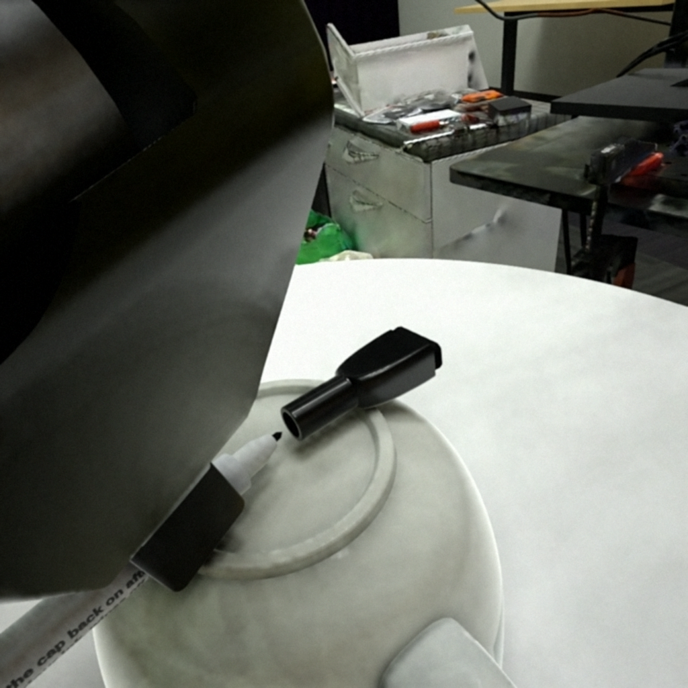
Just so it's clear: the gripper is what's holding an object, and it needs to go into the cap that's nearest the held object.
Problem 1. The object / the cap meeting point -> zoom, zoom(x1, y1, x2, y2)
zoom(230, 370, 360, 500)
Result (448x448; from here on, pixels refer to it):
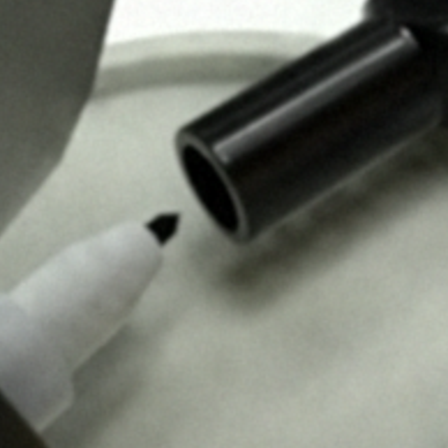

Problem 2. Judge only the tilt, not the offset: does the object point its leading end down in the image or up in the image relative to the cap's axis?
up

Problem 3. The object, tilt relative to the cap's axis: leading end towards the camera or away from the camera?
away

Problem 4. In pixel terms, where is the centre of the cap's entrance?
(210, 188)

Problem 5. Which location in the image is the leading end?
(181, 211)

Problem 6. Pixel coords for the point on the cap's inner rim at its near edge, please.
(223, 179)

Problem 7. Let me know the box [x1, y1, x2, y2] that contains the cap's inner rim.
[182, 144, 239, 231]

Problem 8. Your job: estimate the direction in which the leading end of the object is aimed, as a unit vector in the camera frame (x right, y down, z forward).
[0.61, -0.47, 0.64]

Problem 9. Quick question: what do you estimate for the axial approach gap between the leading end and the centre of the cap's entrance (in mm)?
2.8 mm

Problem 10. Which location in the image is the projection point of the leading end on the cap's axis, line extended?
(179, 207)

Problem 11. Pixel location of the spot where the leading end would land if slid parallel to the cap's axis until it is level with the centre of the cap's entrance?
(212, 192)

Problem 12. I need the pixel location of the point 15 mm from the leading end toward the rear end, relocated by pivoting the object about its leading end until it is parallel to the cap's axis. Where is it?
(2, 321)

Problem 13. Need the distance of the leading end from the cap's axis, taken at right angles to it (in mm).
0.4 mm
